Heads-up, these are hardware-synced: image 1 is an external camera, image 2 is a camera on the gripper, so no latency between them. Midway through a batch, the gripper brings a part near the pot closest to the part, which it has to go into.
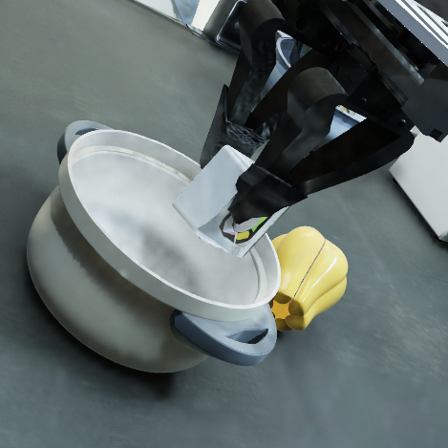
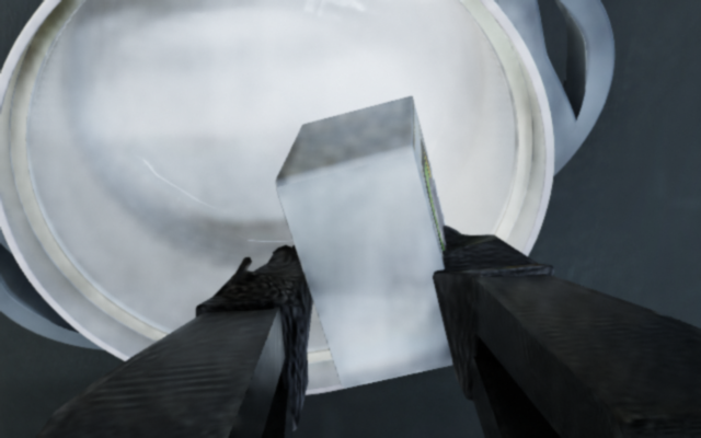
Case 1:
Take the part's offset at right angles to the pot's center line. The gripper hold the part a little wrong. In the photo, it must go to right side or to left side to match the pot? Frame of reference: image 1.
Left side
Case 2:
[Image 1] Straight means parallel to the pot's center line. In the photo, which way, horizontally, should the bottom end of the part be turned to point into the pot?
Right
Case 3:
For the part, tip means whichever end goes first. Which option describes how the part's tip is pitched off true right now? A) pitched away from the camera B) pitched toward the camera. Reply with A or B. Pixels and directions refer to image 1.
B
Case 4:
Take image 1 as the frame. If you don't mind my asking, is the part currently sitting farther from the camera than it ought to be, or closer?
closer
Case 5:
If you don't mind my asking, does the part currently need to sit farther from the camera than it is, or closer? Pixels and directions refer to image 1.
farther
